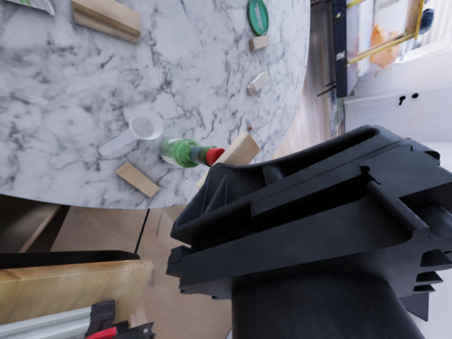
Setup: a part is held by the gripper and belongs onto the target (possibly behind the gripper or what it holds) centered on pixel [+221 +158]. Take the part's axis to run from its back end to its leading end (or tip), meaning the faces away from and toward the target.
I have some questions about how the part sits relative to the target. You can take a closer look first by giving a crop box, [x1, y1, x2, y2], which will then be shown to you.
[170, 140, 270, 240]
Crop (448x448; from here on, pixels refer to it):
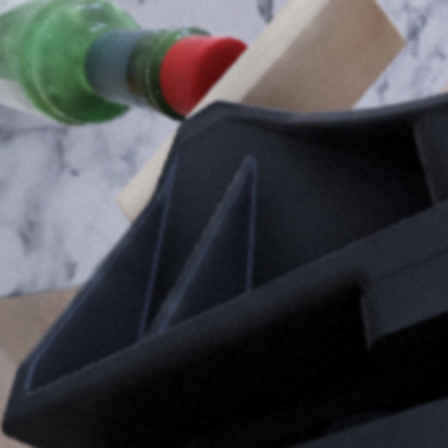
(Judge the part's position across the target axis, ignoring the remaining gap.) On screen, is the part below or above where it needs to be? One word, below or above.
below
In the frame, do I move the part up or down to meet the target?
up
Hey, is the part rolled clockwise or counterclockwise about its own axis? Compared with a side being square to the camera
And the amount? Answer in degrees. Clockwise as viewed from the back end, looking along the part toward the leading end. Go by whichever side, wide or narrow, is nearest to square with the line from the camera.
12.1 degrees clockwise
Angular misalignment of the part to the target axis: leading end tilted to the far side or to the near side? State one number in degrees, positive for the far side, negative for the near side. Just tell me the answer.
+10.9
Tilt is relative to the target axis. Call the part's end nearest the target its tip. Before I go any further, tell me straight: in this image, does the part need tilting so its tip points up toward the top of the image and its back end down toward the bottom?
No
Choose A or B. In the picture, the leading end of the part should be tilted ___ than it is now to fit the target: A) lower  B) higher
A
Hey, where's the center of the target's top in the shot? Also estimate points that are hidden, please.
(228, 80)
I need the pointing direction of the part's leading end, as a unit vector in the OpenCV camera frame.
[-0.44, -0.29, 0.85]
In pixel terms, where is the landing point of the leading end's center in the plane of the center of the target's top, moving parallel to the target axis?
(222, 106)
